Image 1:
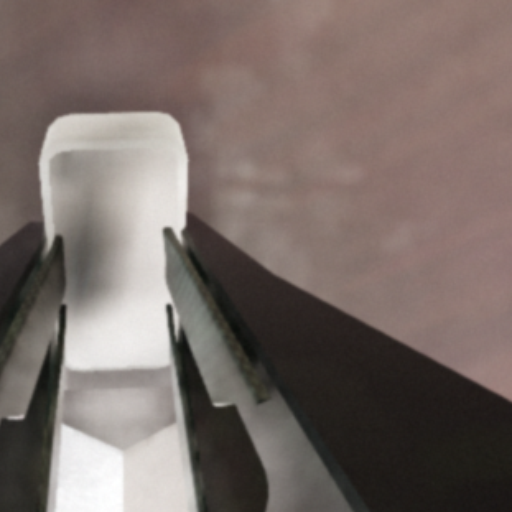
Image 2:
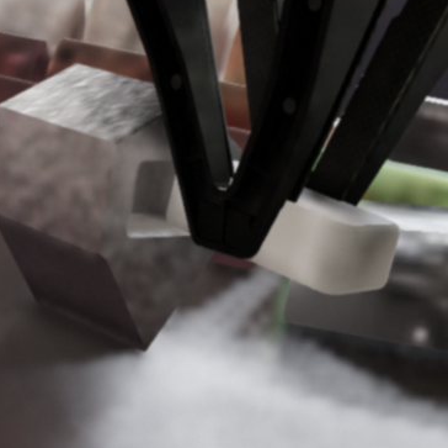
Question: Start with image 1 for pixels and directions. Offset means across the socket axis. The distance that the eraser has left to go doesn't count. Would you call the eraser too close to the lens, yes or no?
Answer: Yes

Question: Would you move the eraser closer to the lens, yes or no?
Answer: No

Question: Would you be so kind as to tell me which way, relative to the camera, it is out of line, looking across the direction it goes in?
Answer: Toward the camera

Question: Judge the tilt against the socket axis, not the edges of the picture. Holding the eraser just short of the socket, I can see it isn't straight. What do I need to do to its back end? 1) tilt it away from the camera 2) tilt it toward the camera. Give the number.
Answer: 2

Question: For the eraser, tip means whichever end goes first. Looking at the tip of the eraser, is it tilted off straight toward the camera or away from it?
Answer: Toward
